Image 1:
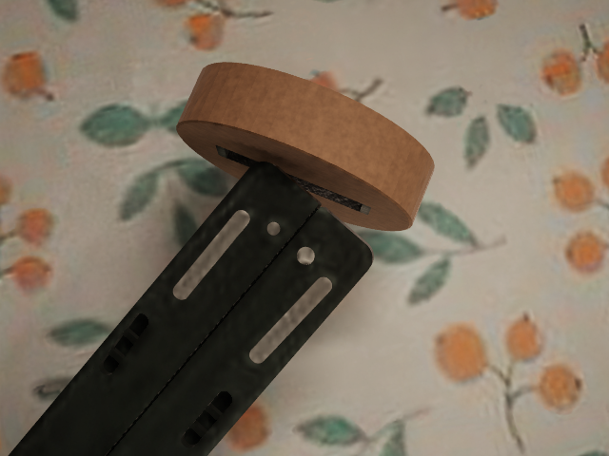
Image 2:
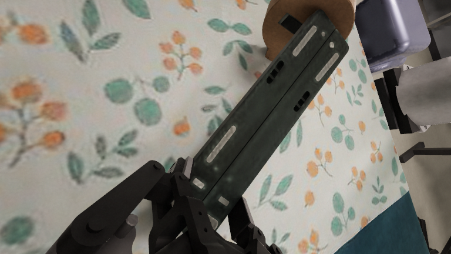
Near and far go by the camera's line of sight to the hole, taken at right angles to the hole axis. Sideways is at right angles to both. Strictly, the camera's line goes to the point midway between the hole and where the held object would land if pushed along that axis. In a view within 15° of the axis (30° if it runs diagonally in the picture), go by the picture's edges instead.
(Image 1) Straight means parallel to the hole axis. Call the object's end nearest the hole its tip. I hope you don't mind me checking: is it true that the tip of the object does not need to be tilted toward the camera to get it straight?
Yes
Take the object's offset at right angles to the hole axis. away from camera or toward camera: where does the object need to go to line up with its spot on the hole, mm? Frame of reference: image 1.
away from camera, 28.8 mm
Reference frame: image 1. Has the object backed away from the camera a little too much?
No
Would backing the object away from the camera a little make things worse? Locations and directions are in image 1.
No
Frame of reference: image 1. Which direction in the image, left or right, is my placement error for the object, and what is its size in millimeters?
Right, 14.8 mm
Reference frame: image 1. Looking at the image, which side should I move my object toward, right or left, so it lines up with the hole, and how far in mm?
Left, 14.8 mm
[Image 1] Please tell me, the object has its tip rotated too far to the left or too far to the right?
Too far to the right.
